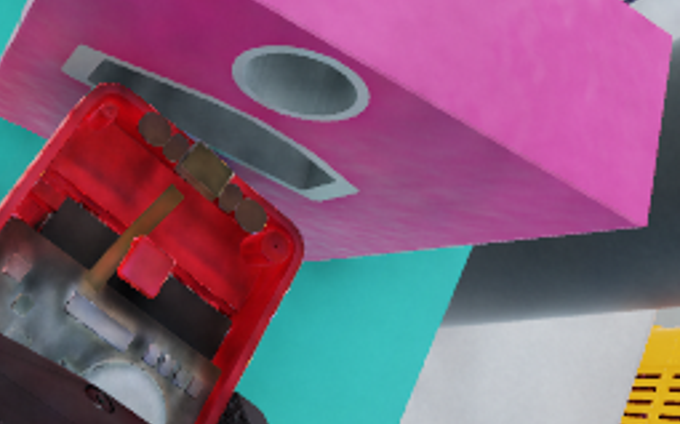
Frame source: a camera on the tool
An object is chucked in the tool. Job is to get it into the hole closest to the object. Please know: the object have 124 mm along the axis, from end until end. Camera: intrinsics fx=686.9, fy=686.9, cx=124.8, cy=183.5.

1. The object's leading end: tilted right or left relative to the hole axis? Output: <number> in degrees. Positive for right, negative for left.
+11
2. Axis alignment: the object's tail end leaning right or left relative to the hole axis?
Left
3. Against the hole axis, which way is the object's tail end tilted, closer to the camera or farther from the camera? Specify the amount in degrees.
7° closer
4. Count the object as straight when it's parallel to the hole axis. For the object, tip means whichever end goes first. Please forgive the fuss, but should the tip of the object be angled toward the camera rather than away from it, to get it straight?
Yes
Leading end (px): (205, 161)
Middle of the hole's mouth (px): (218, 127)
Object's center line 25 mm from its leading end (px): (150, 248)
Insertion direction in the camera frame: [0.35, -0.89, 0.29]
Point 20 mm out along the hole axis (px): (191, 205)
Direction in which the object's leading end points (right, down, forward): [0.52, -0.77, 0.37]
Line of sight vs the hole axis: 66°
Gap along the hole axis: 9 mm
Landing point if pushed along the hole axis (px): (217, 127)
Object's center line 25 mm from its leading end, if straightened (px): (169, 261)
